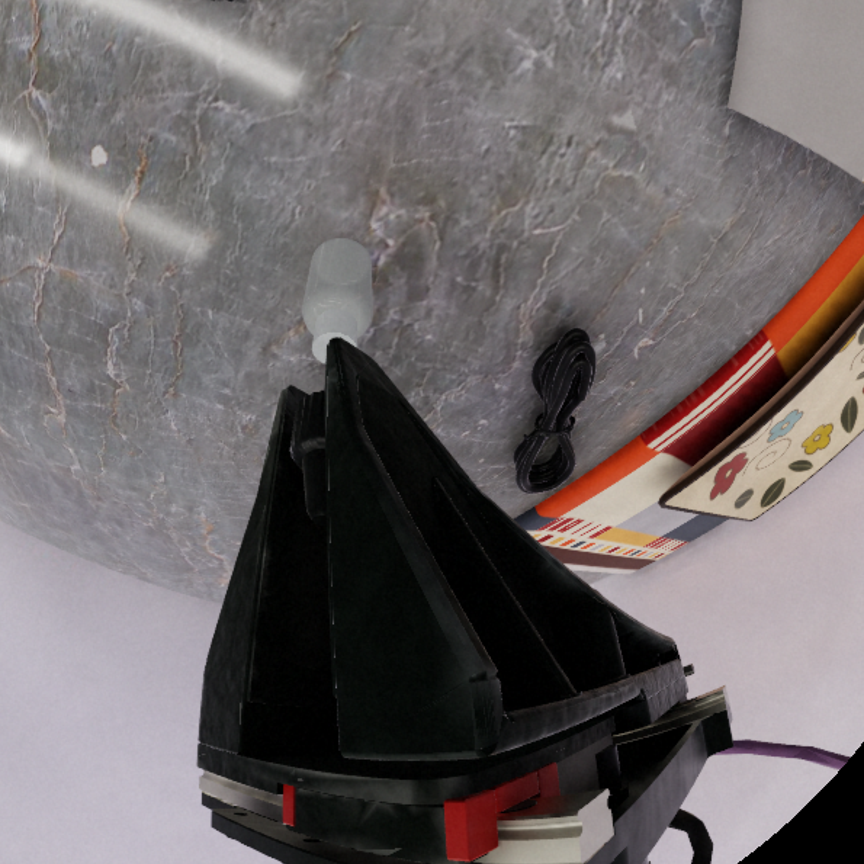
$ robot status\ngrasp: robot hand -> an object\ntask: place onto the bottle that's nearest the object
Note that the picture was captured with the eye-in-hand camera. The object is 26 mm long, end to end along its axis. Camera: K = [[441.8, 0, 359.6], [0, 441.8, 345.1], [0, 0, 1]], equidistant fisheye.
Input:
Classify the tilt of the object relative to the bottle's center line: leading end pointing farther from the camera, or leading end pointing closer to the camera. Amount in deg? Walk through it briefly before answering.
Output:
If it were straight, the object would be seen about 51° from end-on
It's seen about 50° from end-on
Its rear end leans 51 - 50 = 1° closer to the camera, so its leading end points farther from the camera
Final answer: 1 deg farther

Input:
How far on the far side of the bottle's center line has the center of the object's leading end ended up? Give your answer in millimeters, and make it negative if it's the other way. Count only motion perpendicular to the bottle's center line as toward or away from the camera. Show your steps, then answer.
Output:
Leading end at (330, 413), bottle at (334, 349)
Gap along the axis ≈ 23.5 mm
Pushed straight on, it lands at (335, 341)
Its miss has a component of 8.2 px closer to the camera
Scale that way ≈ 2.91 px/mm
Offset = 8.2 / 2.91 = 2.8 mm
Final answer: -2.8
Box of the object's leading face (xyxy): [295, 389, 365, 434]
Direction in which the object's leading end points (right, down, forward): [0.00, -0.66, 0.75]
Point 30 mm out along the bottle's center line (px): (327, 445)
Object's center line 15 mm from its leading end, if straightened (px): (326, 472)
